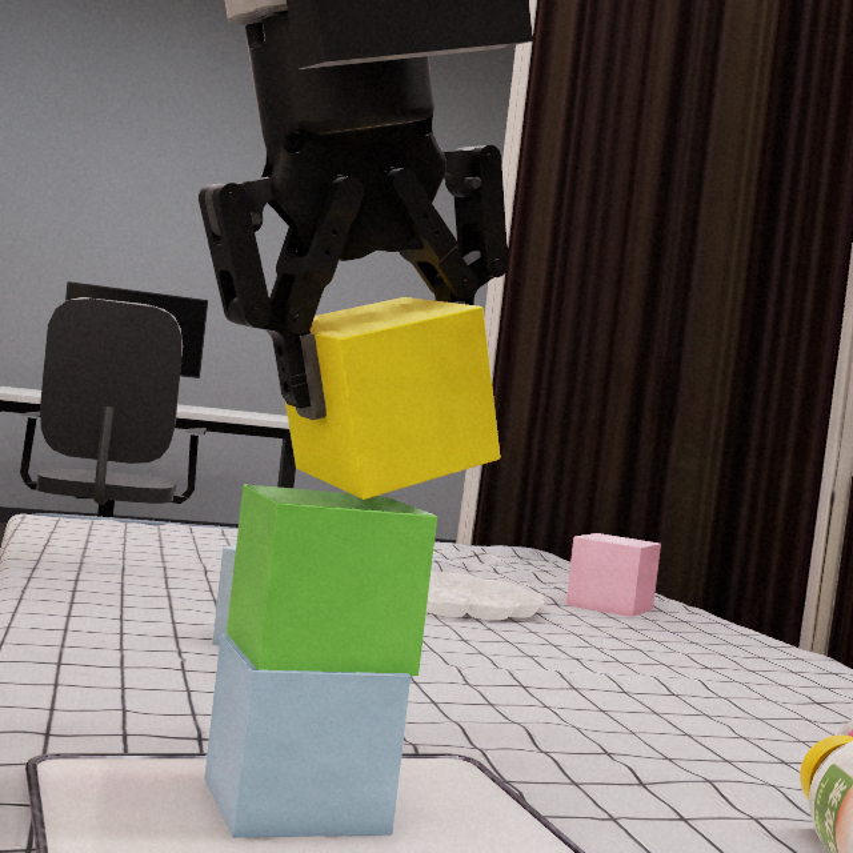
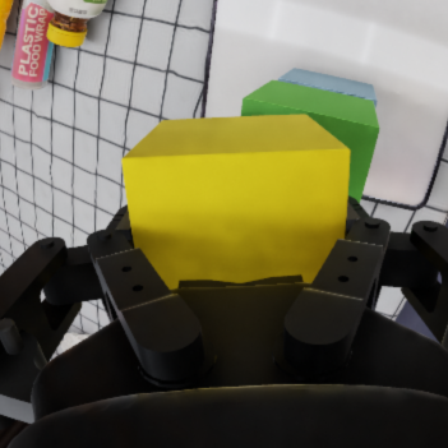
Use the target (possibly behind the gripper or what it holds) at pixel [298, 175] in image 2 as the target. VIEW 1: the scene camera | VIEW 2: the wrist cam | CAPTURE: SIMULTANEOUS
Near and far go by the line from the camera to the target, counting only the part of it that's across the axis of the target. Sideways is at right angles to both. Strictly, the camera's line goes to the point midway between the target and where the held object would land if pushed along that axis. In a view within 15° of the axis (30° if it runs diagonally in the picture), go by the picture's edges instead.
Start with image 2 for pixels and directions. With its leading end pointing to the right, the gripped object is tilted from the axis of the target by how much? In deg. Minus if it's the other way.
-14

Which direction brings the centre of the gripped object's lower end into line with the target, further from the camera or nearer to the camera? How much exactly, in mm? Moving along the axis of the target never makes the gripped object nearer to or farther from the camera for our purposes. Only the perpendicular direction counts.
nearer, 14 mm

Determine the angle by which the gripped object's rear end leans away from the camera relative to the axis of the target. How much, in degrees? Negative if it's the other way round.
-13

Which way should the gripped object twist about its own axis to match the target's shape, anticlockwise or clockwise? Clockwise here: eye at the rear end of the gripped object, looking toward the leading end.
clockwise

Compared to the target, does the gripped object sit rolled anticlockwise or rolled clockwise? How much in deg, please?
anticlockwise, 10°
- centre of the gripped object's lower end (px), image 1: (395,464)
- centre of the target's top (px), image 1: (336,498)
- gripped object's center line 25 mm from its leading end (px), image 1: (388,412)
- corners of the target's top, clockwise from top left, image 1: (242,483), (387,495), (439,515), (276,502)
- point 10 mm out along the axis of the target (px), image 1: (339,476)
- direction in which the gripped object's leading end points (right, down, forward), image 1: [0.13, 0.96, 0.25]
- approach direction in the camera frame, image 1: [-0.11, 0.99, 0.03]
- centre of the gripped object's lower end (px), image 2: (237,185)
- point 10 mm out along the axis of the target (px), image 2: (295,182)
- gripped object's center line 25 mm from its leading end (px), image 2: (238,204)
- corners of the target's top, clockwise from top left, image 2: (241,97), (381,126), (347,245), (227,215)
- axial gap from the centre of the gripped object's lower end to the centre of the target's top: 17 mm
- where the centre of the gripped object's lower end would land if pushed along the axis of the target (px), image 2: (246,172)
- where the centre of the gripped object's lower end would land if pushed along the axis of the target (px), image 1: (391,501)

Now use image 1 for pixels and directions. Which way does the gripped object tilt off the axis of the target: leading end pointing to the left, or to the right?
right
